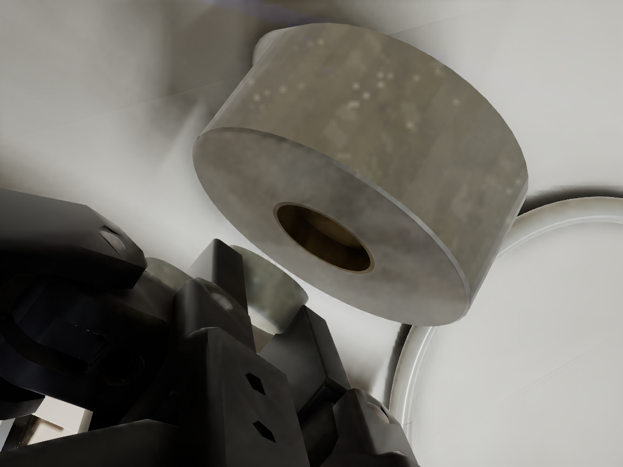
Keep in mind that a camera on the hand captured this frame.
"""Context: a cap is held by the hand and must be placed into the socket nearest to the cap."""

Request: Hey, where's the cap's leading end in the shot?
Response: (267, 273)

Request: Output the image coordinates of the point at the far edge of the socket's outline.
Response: (312, 253)

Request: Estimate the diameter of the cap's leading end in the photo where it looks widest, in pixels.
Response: 97 px

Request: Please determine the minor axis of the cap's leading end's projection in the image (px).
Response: 21 px

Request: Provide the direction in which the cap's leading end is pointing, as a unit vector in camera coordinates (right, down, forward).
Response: [0.53, -0.80, 0.30]

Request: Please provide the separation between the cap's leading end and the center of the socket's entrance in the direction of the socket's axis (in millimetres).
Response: 13.4 mm

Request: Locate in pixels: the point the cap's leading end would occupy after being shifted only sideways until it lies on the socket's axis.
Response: (292, 286)

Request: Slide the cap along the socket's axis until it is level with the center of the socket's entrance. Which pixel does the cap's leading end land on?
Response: (298, 227)

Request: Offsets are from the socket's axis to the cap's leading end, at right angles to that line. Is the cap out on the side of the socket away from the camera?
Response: Yes

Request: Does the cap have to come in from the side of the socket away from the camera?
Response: Yes

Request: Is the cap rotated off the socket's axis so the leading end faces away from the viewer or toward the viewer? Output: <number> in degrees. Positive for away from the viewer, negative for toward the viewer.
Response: -3

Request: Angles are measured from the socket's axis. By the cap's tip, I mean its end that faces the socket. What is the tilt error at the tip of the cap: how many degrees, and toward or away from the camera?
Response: 3° toward the camera
